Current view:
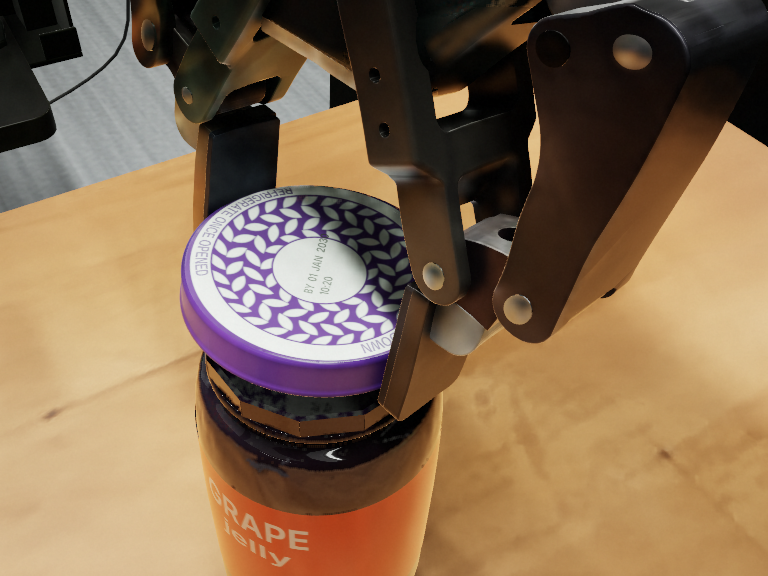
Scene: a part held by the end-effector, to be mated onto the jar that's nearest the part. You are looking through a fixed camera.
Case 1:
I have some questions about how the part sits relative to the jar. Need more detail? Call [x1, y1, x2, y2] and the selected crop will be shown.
[120, 80, 550, 510]
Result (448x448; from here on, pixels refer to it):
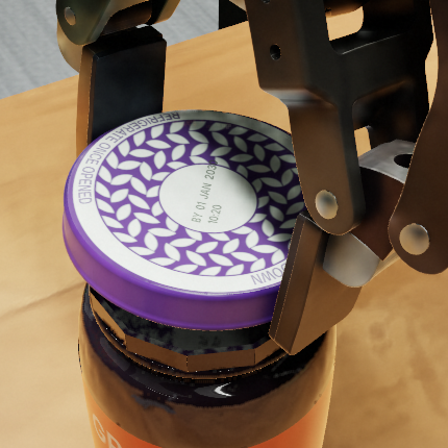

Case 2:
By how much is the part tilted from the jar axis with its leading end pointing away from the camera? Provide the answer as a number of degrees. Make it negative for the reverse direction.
-3

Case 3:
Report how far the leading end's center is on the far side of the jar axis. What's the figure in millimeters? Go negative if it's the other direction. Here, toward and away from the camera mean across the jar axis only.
-1.0

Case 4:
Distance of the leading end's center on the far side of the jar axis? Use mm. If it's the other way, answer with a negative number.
-1.0

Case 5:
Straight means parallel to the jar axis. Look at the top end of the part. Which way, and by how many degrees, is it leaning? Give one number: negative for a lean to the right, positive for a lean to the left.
-5°

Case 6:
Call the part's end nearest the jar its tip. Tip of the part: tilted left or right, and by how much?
Left by 5°

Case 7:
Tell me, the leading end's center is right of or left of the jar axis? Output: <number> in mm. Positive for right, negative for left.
-0.3

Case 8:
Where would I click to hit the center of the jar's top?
[207, 256]

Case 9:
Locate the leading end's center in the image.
[206, 223]

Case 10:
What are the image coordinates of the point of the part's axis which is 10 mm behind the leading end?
[209, 191]

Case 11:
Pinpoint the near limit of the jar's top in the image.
[209, 355]

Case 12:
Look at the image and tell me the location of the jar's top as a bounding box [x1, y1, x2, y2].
[89, 175, 325, 355]

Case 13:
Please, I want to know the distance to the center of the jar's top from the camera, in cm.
20.8 cm

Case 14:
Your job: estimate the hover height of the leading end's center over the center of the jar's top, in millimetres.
13.2 mm

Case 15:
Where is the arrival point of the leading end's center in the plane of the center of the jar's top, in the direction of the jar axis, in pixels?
[206, 259]

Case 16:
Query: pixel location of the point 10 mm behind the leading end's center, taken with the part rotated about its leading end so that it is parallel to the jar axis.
[205, 193]

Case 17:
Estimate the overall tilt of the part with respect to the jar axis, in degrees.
6°
